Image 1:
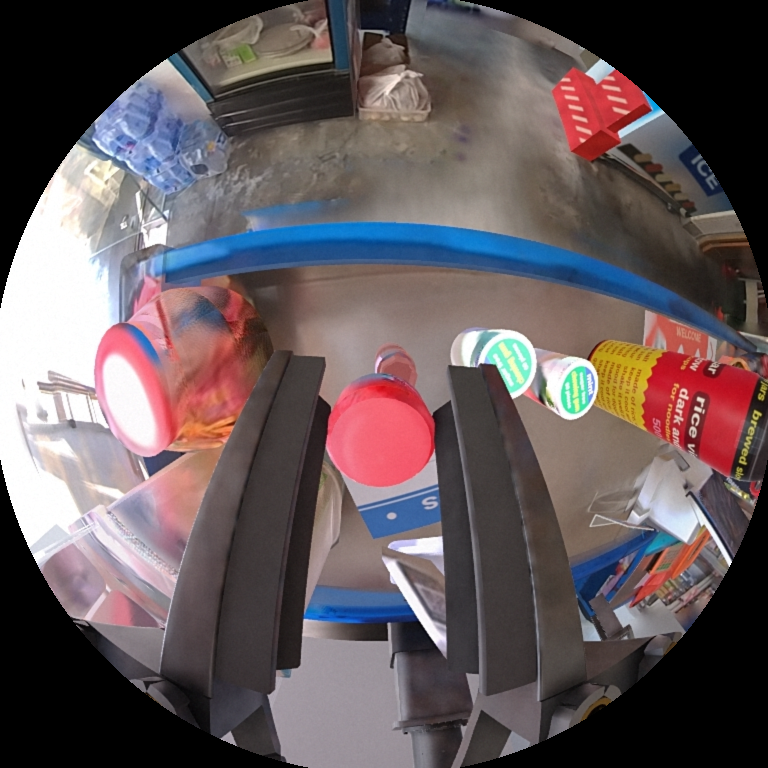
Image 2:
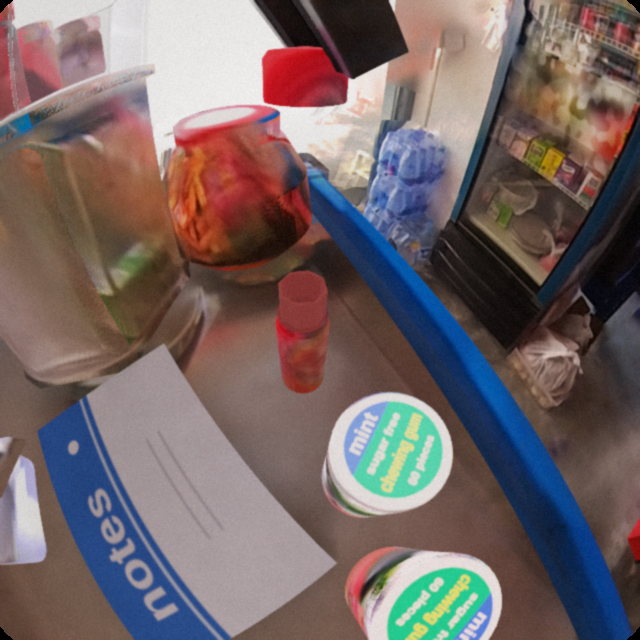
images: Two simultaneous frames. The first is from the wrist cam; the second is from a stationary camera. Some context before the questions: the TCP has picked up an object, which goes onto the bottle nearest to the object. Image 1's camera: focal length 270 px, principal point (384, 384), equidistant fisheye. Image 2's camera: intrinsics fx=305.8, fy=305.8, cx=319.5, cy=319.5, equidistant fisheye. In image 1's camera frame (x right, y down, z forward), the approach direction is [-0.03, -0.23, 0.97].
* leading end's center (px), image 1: (380, 417)
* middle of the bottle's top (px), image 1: (398, 378)
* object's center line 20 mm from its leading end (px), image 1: (380, 447)
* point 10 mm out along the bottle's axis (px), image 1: (400, 381)
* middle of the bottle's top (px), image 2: (302, 287)
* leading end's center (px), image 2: (305, 100)
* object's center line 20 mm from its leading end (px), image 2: (306, 47)
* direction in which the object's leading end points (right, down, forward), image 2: [-0.04, 0.62, 0.78]
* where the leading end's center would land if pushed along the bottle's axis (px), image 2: (302, 267)
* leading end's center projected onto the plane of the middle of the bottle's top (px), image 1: (377, 370)
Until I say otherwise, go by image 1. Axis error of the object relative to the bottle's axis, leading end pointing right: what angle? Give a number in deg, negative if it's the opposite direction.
0
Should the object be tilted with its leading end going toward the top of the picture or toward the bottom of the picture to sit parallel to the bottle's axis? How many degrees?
0 deg
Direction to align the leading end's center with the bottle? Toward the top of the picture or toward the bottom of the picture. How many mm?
down, 5 mm
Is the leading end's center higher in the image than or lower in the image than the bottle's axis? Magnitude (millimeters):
higher, 5 mm
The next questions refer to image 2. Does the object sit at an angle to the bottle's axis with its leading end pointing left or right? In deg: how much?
0 deg
